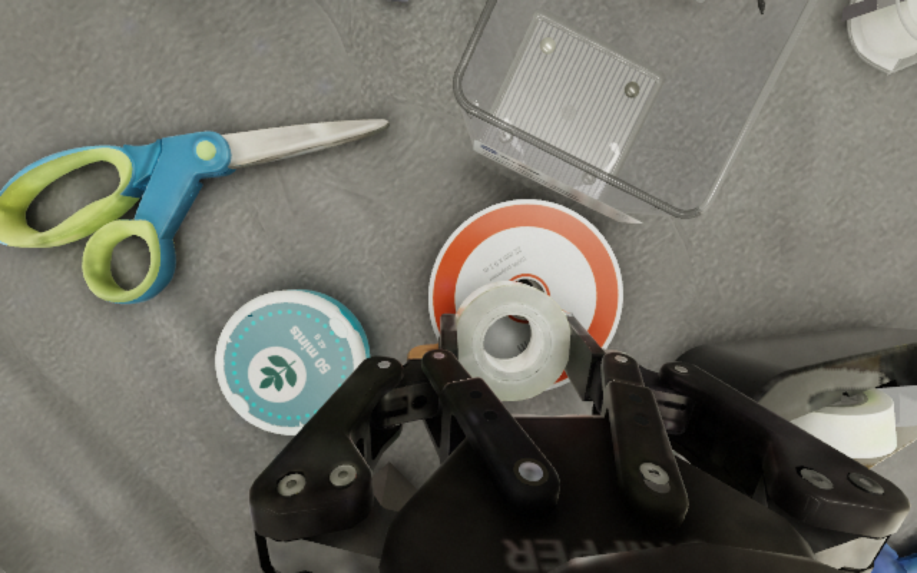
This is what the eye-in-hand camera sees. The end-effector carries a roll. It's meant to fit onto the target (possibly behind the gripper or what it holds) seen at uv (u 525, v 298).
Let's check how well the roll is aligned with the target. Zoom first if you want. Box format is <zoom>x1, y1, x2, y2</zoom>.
<zoom>270, 133, 710, 573</zoom>
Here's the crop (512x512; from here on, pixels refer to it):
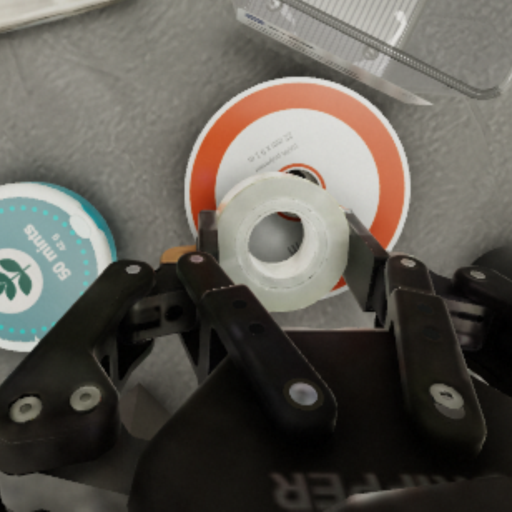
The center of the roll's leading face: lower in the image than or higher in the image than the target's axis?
lower
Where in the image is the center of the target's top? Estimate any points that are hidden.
(297, 192)
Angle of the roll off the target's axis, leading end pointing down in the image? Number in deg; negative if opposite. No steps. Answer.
-1
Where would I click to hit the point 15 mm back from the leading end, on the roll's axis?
(284, 240)
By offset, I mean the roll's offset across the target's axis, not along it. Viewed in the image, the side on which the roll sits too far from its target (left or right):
Left
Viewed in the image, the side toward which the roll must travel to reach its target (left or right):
Right
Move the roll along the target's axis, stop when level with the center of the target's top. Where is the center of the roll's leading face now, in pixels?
(275, 229)
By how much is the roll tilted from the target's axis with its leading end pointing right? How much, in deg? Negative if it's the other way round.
0
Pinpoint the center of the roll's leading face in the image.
(277, 231)
